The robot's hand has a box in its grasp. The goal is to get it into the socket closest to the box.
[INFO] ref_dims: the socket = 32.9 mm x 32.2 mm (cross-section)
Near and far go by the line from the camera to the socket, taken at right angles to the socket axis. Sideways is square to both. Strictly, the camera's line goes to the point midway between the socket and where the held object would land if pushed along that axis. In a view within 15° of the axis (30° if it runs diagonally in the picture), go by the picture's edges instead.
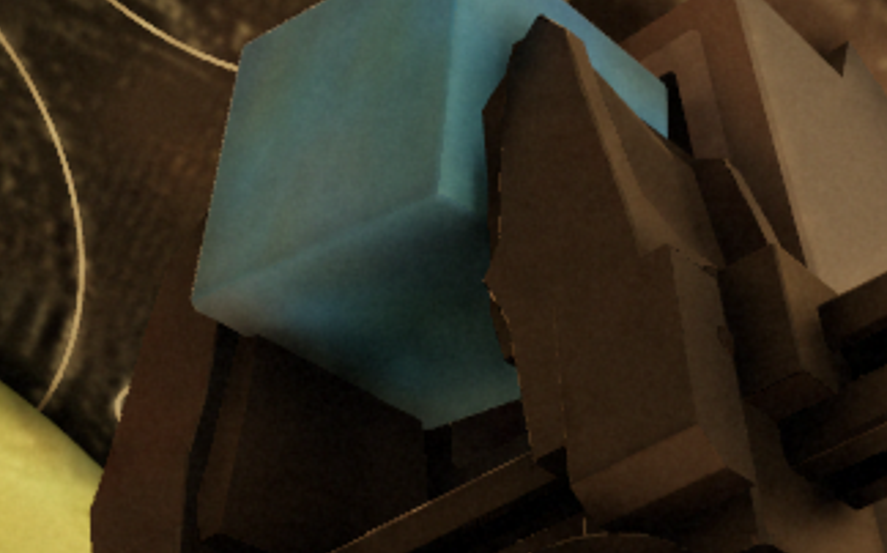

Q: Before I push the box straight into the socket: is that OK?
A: No. Twist the box 10.1° anticlockwise, as seen from its tail end. Then push it straight in.

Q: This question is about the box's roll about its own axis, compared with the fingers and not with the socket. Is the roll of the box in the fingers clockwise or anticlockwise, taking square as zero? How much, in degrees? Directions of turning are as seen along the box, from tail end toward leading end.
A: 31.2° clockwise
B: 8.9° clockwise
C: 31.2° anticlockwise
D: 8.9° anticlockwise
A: B
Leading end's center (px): [550, 259]
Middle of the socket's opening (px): [567, 264]
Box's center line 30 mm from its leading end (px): [331, 112]
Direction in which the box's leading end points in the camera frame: [0.61, 0.48, 0.63]
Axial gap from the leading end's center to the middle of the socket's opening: 2.3 mm
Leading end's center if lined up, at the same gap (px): [552, 254]
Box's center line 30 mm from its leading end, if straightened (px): [333, 112]
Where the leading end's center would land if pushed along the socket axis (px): [564, 269]
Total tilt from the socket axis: 0.5°
